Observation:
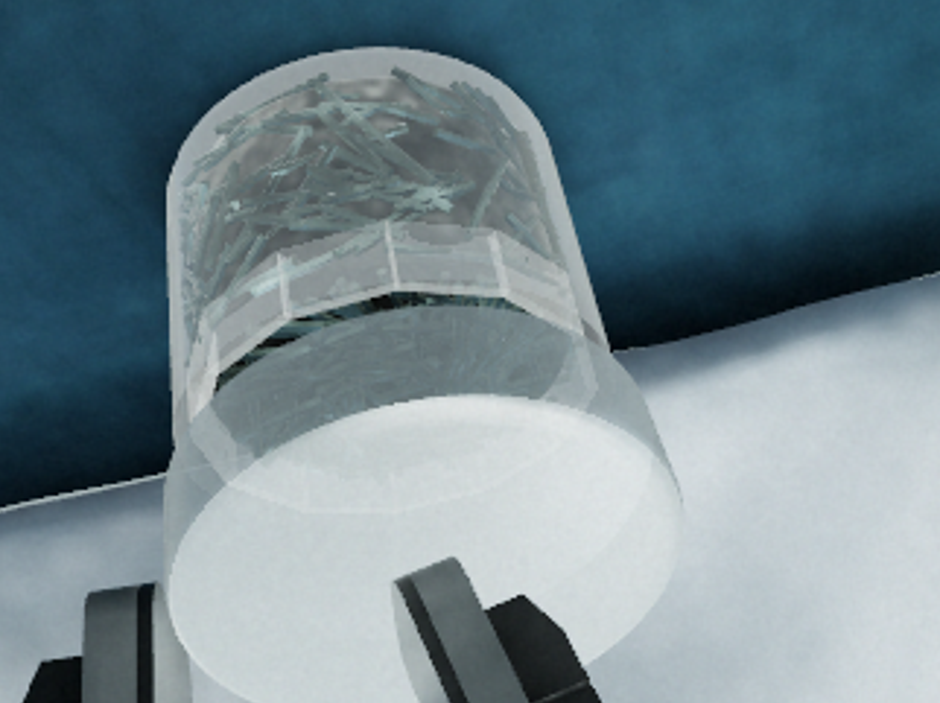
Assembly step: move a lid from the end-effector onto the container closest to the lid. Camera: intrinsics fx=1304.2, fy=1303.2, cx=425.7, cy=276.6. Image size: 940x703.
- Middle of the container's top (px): (397, 411)
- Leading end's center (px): (414, 491)
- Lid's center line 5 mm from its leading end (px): (421, 526)
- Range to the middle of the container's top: 15.3 cm
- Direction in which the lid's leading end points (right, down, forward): [-0.16, -0.64, 0.75]
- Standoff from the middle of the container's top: 12 mm
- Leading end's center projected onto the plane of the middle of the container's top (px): (399, 402)
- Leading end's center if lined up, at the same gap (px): (411, 499)

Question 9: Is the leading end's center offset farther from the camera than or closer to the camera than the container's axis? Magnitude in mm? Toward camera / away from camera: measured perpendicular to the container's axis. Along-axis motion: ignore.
2 mm closer

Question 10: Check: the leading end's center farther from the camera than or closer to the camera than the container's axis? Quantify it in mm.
2 mm closer

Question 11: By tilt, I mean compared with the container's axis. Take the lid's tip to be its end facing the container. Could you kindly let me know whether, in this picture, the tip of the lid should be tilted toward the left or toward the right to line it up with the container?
The tip should be tilted toward the right.

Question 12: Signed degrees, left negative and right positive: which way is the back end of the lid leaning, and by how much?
+2°

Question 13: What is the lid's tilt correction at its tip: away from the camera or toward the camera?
The tip needs 10° toward the camera.

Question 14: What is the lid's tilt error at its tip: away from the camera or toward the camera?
The tip is off by 10° away from the camera.
